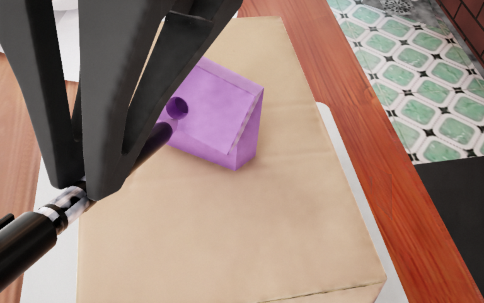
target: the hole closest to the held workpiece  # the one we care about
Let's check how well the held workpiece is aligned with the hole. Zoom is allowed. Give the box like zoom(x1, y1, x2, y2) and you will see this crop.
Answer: zoom(130, 60, 230, 160)
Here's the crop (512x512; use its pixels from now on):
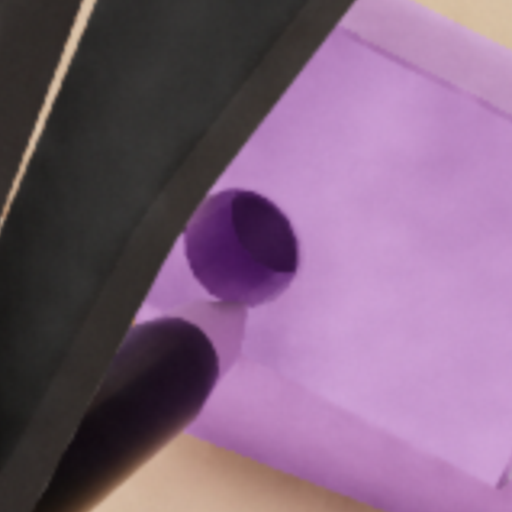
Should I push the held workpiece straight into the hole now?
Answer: Not yet. Tilt the held workpiece's rear end 3 degrees right and 3 degrees toward the top of the picture, pivoting on its leading end. Shift the held workpiece 4.9 mm toward the top of the picture. Then slide it straight in.
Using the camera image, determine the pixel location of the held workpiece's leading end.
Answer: (248,302)
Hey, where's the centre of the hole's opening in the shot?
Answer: (241,248)
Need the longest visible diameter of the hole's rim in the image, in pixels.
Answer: 123 px
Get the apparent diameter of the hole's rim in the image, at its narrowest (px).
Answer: 108 px
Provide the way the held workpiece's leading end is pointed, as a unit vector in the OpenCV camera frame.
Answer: [0.28, -0.39, 0.88]
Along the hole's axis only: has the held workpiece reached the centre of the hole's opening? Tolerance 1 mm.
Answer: Yes
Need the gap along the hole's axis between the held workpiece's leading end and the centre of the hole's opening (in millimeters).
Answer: 0.2 mm
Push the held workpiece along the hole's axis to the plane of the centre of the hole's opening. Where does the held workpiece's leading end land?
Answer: (249,301)
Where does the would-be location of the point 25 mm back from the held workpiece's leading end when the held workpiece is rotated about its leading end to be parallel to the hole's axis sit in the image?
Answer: (134,388)
